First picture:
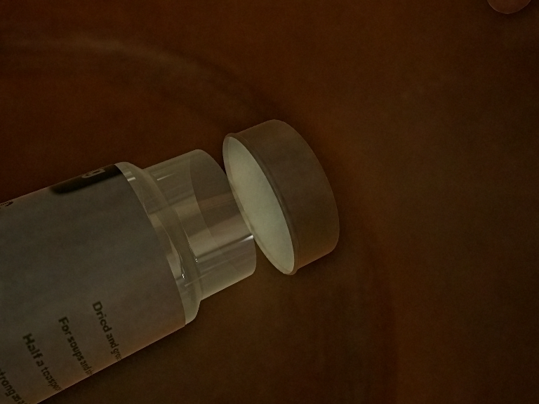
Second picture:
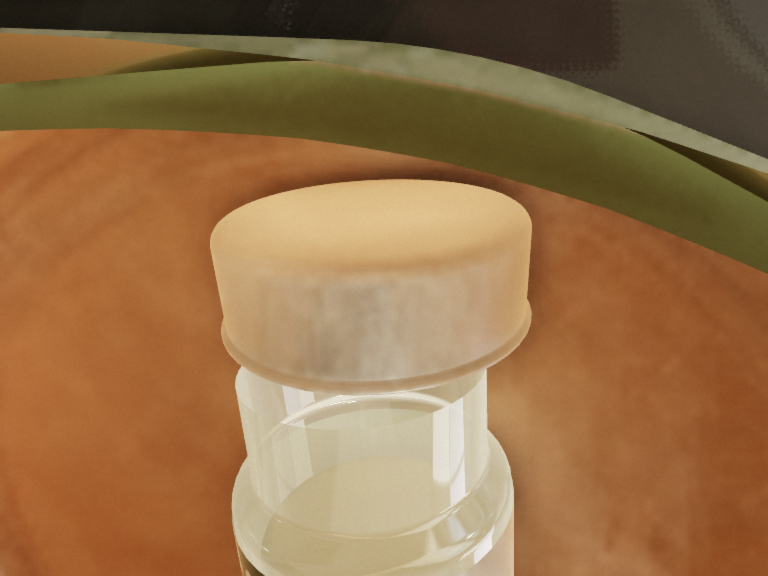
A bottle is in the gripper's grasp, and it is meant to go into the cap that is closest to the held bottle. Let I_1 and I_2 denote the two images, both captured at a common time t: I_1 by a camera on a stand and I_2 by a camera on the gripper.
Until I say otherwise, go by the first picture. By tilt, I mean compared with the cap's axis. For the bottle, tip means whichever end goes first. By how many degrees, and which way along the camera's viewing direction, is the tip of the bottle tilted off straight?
6.5° away from the camera
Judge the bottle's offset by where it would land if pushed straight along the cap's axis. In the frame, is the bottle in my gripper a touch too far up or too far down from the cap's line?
up
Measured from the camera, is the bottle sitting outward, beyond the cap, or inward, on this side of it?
Outward
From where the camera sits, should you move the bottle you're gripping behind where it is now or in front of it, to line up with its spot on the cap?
In front
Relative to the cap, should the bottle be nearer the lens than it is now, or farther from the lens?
Nearer
